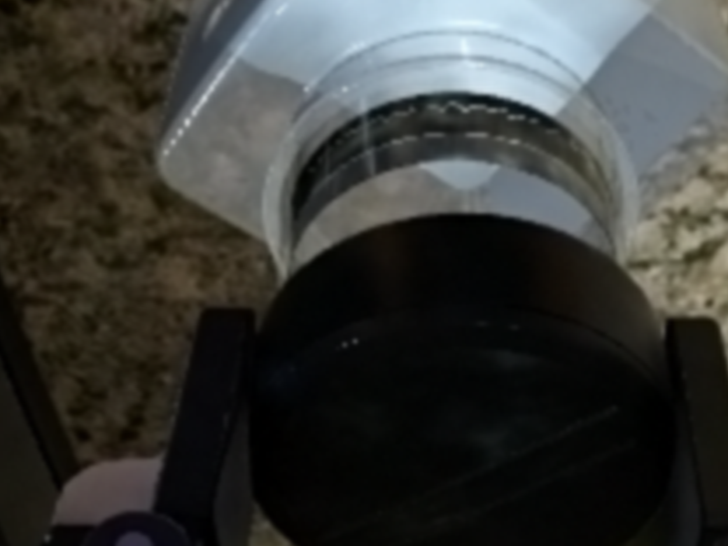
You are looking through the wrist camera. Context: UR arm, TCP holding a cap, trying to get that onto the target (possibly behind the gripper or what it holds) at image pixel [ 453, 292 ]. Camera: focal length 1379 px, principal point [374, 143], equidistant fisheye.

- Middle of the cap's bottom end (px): [460, 365]
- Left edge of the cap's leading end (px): [257, 368]
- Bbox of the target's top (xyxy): [277, 150, 629, 411]
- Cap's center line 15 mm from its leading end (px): [460, 451]
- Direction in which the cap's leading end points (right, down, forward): [0.04, -0.60, 0.80]
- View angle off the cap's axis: 46.3°
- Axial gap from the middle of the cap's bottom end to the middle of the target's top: 11.2 mm
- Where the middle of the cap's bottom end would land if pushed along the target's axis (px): [458, 308]
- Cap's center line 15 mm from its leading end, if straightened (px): [462, 450]

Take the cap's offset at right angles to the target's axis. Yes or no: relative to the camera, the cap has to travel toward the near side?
Yes

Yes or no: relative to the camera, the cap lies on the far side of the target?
Yes
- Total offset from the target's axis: 3.2 mm
